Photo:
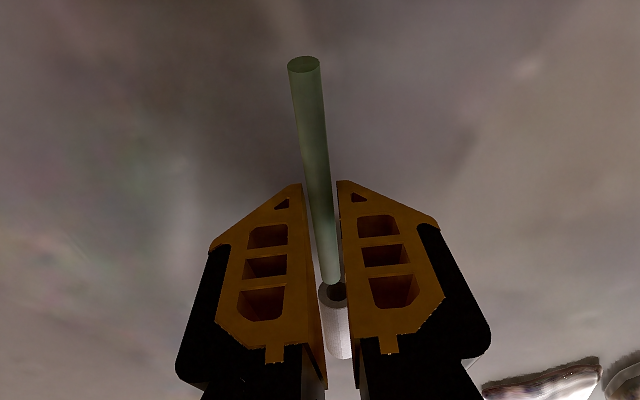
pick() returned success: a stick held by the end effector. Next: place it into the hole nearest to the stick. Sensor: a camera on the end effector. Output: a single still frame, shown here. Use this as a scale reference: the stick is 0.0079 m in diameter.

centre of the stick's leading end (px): (330, 276)
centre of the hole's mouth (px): (337, 291)
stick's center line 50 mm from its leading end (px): (320, 194)
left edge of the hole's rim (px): (325, 292)
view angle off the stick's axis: 32°
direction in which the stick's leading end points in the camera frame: [0.09, 0.67, 0.74]
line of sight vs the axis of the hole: 36°
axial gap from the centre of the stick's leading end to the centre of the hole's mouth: 13.5 mm
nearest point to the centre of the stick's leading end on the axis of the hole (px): (335, 272)
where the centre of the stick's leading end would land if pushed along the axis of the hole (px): (333, 295)
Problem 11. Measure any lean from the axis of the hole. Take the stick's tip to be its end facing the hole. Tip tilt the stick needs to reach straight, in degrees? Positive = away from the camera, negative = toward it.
-6°
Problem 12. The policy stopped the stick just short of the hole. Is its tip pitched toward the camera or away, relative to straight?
Its tip is pitched away from the camera.
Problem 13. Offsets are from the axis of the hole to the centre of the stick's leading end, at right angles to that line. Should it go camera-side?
No.
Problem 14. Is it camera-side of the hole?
Yes.
